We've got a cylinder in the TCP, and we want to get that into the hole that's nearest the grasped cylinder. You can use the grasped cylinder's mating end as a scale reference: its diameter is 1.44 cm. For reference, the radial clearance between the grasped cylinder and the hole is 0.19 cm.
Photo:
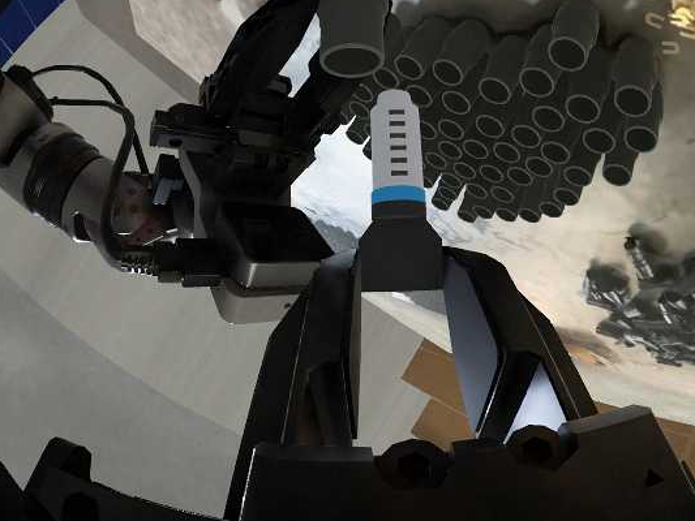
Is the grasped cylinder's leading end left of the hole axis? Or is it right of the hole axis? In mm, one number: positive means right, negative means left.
12.9
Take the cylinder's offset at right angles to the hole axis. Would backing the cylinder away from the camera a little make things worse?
No
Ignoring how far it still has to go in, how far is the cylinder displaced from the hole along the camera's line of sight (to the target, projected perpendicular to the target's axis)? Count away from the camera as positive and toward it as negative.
-1.3 mm
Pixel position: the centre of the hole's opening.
(352, 63)
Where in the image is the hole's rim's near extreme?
(349, 47)
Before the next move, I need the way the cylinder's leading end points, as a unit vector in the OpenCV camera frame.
[-0.02, -0.99, 0.16]
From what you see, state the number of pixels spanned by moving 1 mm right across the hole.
3.1
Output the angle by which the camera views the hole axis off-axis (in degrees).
58°
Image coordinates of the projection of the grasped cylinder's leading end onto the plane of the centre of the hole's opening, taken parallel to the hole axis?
(391, 59)
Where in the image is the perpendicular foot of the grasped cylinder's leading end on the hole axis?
(352, 100)
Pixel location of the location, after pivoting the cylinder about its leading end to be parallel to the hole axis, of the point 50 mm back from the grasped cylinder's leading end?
(401, 262)
